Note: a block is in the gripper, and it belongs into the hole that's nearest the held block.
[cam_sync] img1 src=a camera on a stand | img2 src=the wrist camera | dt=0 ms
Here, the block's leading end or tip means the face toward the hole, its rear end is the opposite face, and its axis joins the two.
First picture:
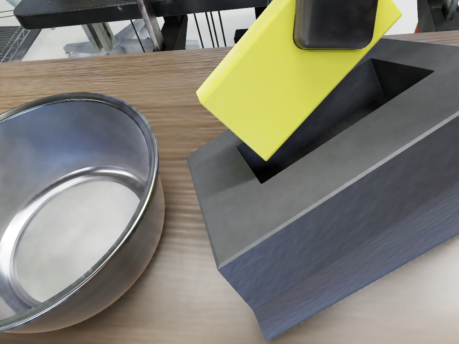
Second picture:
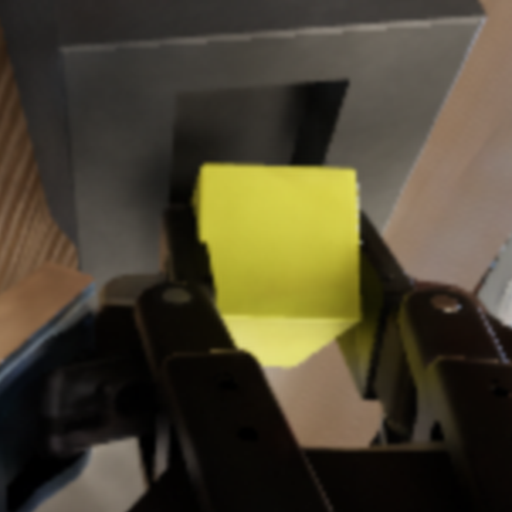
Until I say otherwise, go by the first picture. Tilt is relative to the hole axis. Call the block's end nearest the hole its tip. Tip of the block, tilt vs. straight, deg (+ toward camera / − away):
3°

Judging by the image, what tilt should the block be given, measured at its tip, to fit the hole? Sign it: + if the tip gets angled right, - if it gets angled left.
-17°

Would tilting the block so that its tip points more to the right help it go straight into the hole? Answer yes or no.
no

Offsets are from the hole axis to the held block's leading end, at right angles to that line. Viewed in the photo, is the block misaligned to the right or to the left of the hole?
Right

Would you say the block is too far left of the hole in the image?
No

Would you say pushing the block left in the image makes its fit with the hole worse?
No
